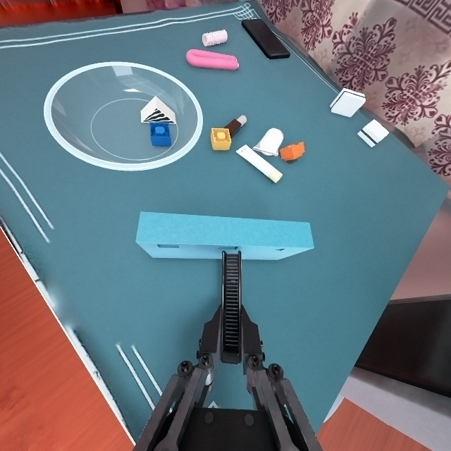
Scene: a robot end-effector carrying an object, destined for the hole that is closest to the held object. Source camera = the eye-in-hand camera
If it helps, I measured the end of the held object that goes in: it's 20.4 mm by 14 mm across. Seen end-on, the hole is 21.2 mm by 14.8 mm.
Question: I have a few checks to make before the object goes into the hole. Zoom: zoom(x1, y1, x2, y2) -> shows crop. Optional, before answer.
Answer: zoom(190, 230, 290, 330)
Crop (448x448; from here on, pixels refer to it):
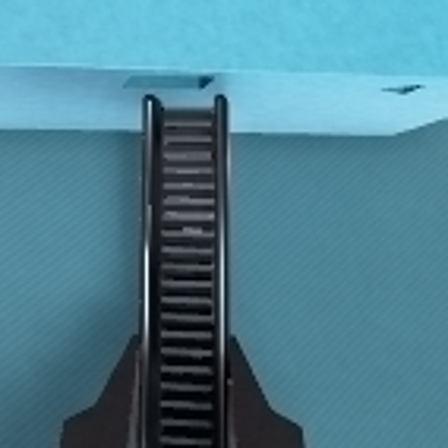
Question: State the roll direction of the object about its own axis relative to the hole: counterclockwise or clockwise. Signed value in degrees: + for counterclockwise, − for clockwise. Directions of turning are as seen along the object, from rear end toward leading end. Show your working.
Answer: Across its leading end, its midline runs from (146, 96) to (228, 96)
Matched to the hole, that would run from (147, 94) to (226, 97)
So it's rolled about 20° counterclockwise
So: +20
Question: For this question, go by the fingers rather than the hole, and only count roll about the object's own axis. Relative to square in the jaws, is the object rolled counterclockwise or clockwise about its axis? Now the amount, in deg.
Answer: Counterclockwise, 6 degrees
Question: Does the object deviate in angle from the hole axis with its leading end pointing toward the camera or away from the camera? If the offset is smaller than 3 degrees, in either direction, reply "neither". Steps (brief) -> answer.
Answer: If it were straight, the object would be seen about 79° from end-on
It's seen about 84° from end-on
Its rear end leans 84 - 79 = 5° away from the camera, so its leading end points toward the camera
So: Toward
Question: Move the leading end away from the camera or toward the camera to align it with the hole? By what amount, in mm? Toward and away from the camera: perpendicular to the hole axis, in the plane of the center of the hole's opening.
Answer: Can't tell exactly from this view: probably between 8.0 mm toward and 8.0 mm away. A closer look or another angle would help.
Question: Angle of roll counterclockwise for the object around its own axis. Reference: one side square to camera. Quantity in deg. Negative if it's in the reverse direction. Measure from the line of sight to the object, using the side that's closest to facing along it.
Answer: +6
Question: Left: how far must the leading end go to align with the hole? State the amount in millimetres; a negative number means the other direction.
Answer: +4.7
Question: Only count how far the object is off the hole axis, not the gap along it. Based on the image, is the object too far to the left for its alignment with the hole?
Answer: No
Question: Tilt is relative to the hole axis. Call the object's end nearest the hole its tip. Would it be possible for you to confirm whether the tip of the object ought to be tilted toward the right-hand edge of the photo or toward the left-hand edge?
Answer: It ought to be tilted toward the left-hand edge.
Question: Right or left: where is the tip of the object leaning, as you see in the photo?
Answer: right
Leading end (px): (187, 96)
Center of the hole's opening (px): (168, 82)
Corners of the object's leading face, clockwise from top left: (142, 93), (226, 93), (229, 99), (151, 99)
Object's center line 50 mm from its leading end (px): (186, 311)
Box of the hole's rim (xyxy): [121, 74, 216, 89]
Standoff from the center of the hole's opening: 3.5 mm
